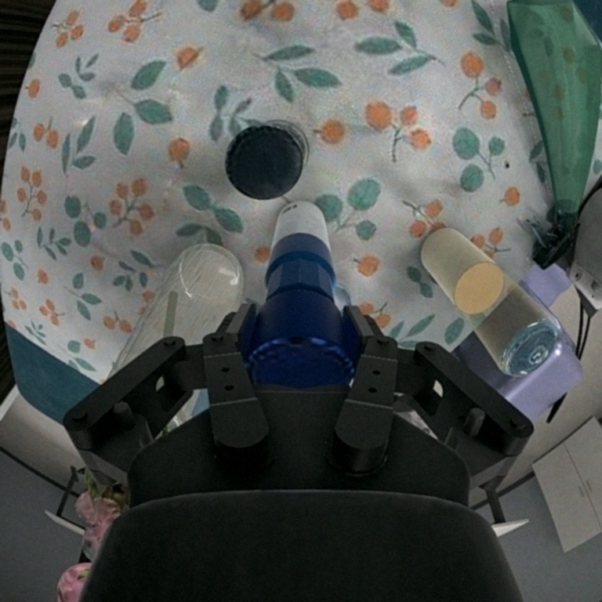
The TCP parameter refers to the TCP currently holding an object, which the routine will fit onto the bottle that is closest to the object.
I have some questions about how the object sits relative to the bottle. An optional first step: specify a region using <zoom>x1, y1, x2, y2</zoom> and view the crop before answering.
<zoom>190, 230, 370, 410</zoom>
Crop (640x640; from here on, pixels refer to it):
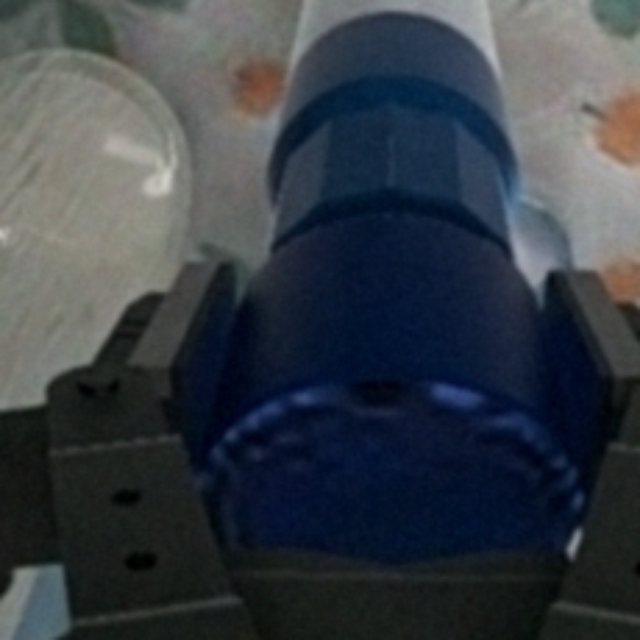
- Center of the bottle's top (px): (390, 302)
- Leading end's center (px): (389, 340)
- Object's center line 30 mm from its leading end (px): (387, 494)
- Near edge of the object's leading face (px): (392, 212)
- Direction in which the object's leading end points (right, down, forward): [0.00, -0.60, 0.80]
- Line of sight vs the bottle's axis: 35.4 deg
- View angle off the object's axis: 41.3 deg
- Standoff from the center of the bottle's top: 9 mm
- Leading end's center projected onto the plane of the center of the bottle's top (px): (390, 304)

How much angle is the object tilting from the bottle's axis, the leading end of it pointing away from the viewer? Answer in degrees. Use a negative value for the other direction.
-3.9
